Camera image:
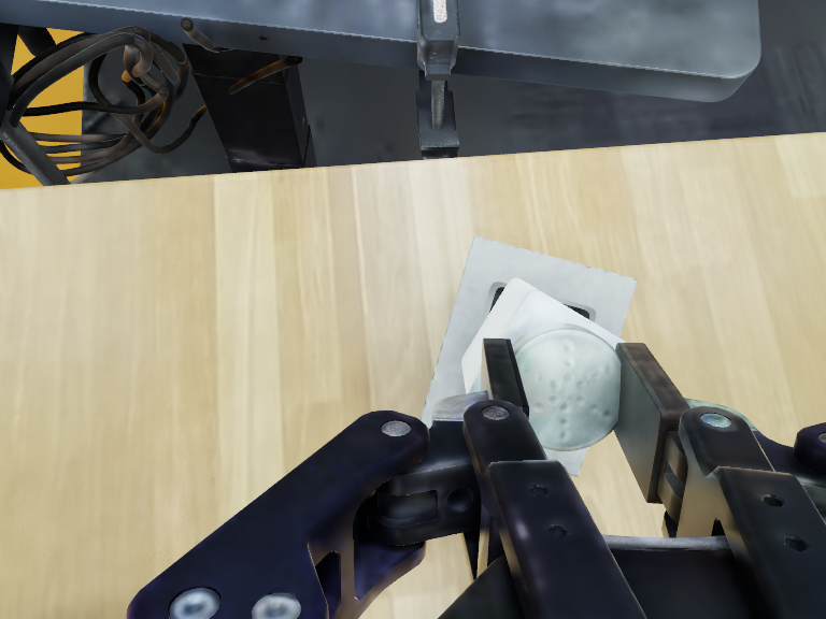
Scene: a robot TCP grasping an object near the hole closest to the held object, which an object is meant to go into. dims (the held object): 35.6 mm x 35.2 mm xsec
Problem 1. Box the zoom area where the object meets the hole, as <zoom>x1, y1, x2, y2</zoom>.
<zoom>370, 230, 620, 480</zoom>
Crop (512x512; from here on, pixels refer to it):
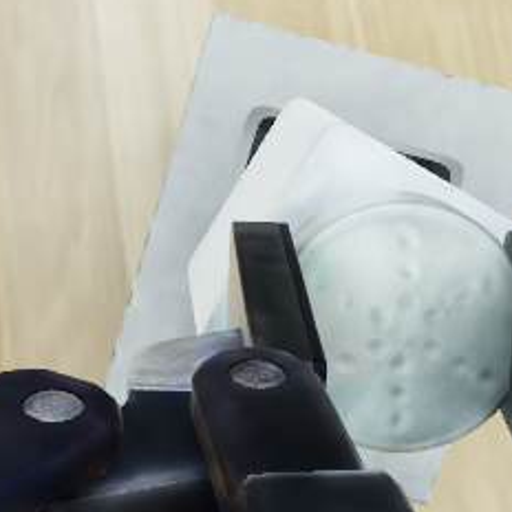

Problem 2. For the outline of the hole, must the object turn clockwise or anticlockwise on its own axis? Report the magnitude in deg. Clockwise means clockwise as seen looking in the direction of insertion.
15 degrees anticlockwise

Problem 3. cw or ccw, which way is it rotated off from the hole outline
cw

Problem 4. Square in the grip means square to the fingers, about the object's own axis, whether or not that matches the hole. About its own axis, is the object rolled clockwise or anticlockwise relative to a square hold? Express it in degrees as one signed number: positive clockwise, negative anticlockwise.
+29

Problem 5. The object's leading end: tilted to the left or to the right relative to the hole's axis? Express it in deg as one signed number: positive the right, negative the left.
-8

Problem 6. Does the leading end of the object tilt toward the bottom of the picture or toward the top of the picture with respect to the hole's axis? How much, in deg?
8 degrees up

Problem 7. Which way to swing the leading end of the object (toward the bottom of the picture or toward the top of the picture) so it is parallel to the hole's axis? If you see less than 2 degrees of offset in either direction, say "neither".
Down

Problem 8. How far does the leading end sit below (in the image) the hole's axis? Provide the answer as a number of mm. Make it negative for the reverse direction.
0.0

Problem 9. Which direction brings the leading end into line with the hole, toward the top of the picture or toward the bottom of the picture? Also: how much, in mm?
0.0 mm
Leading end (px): (329, 237)
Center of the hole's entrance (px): (327, 236)
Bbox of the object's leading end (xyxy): [181, 90, 479, 380]
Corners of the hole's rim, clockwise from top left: (251, 101), (468, 161), (405, 374), (190, 307)
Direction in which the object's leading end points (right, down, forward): [0.04, -0.11, 0.99]
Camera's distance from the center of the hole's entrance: 24.0 cm

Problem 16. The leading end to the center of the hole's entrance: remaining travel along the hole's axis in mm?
Unclear when looking along the axis: about 3 to 28 mm. A look from the side would settle it.
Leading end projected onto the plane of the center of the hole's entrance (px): (329, 236)
